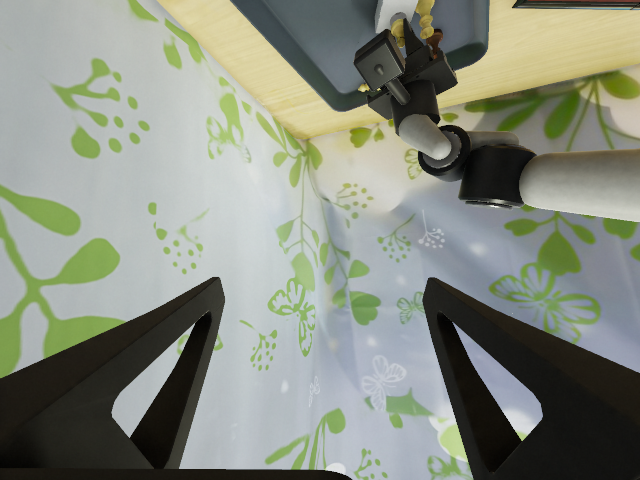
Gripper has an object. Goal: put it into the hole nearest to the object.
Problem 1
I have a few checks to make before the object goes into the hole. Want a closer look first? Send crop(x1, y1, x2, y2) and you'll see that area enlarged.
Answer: crop(340, 0, 440, 100)
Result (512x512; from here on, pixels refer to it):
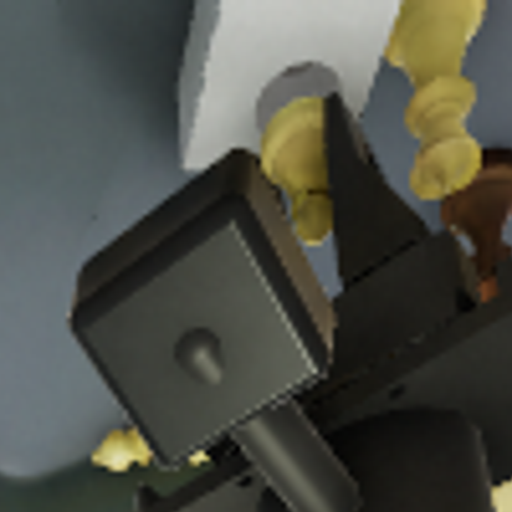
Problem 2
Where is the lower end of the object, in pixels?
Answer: x=299, y=135
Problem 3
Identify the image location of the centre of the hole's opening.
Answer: x=297, y=103
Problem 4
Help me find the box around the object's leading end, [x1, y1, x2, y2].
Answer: [258, 95, 340, 172]
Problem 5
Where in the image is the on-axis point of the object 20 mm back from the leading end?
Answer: x=310, y=196
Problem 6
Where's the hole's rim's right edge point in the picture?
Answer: x=342, y=88
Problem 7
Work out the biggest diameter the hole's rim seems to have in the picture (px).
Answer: 96
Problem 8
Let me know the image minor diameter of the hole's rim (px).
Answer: 69
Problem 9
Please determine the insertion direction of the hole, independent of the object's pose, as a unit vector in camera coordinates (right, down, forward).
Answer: [-0.02, -0.99, 0.13]
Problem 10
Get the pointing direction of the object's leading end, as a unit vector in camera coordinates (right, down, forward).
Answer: [-0.10, -0.98, 0.19]
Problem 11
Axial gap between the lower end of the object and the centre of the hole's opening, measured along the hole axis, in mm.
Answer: 10.0 mm
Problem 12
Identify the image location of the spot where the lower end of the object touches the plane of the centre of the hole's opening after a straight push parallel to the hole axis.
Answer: x=296, y=102
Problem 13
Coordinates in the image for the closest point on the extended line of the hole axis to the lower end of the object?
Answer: x=300, y=135
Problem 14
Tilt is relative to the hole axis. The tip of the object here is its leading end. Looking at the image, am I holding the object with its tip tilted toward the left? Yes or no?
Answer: Yes
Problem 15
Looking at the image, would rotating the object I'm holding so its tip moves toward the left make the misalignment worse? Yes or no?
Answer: Yes
